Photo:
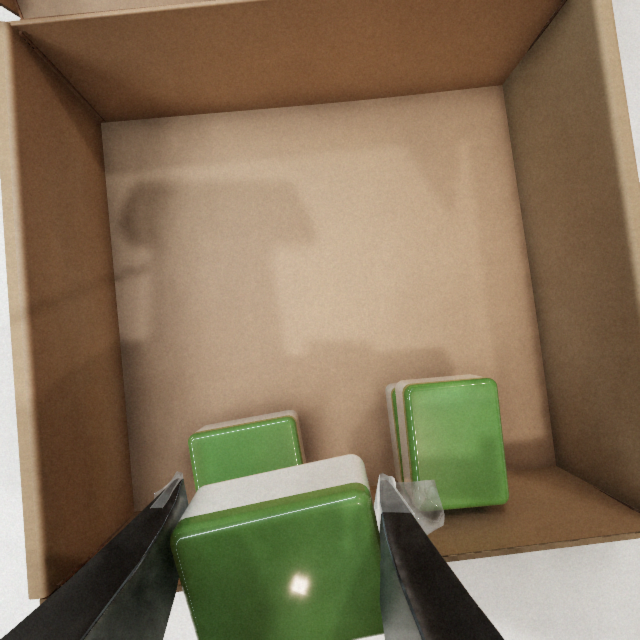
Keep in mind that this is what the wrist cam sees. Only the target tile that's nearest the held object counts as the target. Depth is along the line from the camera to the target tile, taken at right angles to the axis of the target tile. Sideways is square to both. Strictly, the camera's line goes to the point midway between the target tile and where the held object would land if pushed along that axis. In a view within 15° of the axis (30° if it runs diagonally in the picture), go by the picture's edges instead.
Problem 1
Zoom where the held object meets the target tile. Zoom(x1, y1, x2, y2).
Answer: zoom(100, 250, 490, 640)
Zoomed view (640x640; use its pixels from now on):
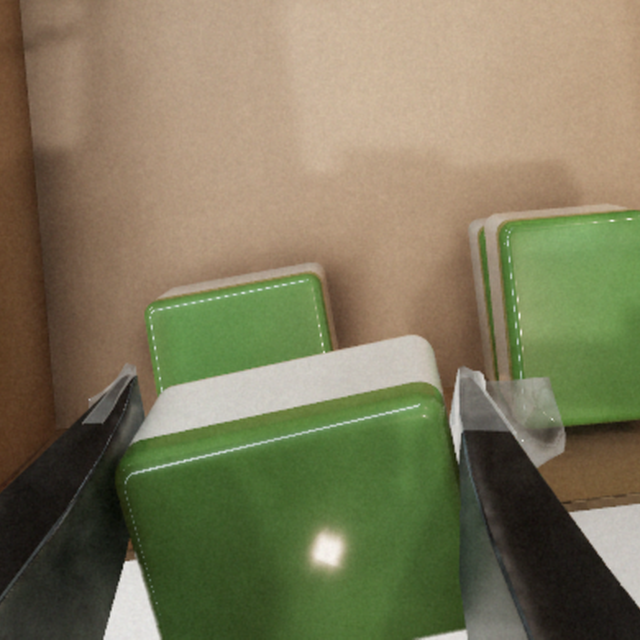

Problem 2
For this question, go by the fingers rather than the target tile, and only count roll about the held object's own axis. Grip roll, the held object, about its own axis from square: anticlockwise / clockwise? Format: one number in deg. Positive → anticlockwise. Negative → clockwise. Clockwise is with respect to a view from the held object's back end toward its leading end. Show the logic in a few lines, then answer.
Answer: Across its leading end, its midline runs from [184, 478] to [448, 423]
Square in the fingers, that would run from [180, 451] to [451, 451]
So it's rolled about 13° anticlockwise
=> +13

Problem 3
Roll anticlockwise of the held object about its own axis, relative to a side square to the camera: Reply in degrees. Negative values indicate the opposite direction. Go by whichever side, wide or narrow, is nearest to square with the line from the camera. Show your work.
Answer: Across its leading end, its midline runs from [184, 478] to [448, 423]
Square to the camera, that would run from [180, 433] to [449, 469]
So it's rolled about 21° anticlockwise
=> +21

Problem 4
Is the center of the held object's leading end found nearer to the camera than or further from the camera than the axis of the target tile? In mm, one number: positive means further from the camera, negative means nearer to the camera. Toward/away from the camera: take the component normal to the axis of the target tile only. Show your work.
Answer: Leading end at [315, 451], target tile at [240, 357]
Gap along the axis ≈ 56.1 mm
Pushed straight on, it lands at [329, 350]
Its miss has a component of 37.9 px nearer to the camera
Scale that way ≈ 4.22 px/mm
Offset = 37.9 / 4.22 = 9.0 mm
=> -9.0

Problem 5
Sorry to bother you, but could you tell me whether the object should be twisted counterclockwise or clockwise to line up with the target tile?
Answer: Clockwise

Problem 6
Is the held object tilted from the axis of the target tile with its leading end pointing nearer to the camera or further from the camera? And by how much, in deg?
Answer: Nearer, 9°

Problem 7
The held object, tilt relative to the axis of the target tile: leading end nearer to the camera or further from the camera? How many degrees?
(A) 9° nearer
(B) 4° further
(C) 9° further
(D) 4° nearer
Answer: A
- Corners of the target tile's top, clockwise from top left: [141, 305], [318, 274], [341, 409], [162, 441]
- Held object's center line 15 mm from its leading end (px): [306, 515]
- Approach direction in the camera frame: [0.00, 0.05, 1.00]
